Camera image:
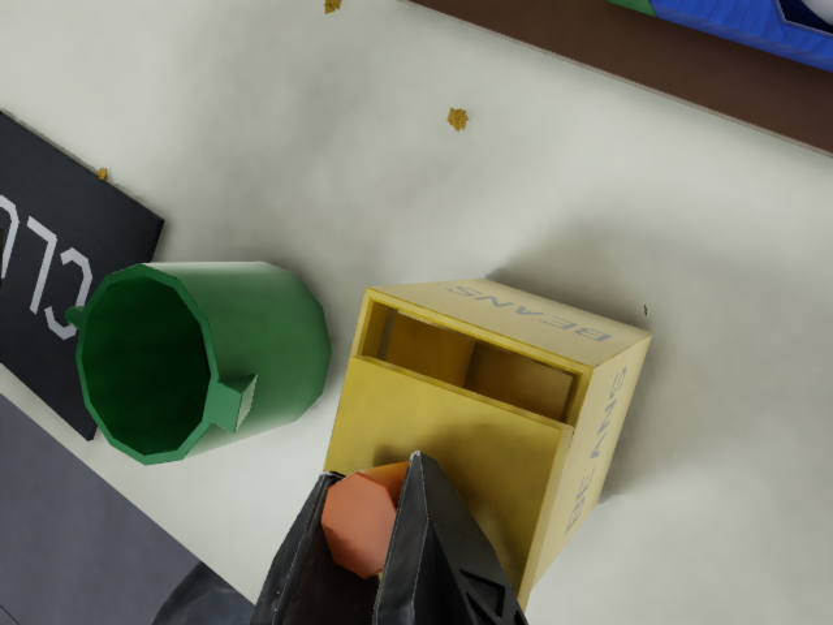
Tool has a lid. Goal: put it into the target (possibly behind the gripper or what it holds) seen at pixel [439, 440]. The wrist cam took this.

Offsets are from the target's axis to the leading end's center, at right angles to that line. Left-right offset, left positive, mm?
-4.7 mm
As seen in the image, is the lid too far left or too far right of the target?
Too far right
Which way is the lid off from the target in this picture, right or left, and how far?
Right, 4.7 mm
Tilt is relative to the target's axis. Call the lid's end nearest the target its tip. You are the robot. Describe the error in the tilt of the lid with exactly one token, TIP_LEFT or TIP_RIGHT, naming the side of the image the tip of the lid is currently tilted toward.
TIP_RIGHT
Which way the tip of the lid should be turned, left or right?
It should be turned to the left.
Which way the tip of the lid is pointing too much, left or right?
It points too much to the right.
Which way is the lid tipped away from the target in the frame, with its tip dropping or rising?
dropping
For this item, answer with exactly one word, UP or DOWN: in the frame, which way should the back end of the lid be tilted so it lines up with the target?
DOWN
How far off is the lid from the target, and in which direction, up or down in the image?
9.0 mm down
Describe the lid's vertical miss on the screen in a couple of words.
Too far down
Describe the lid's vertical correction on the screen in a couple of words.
Move it up
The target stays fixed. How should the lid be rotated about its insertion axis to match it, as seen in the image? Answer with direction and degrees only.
clockwise 4 degrees
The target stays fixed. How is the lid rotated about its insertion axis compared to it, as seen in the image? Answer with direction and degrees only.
counterclockwise 4 degrees
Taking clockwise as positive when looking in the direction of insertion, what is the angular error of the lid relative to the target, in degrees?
-4°
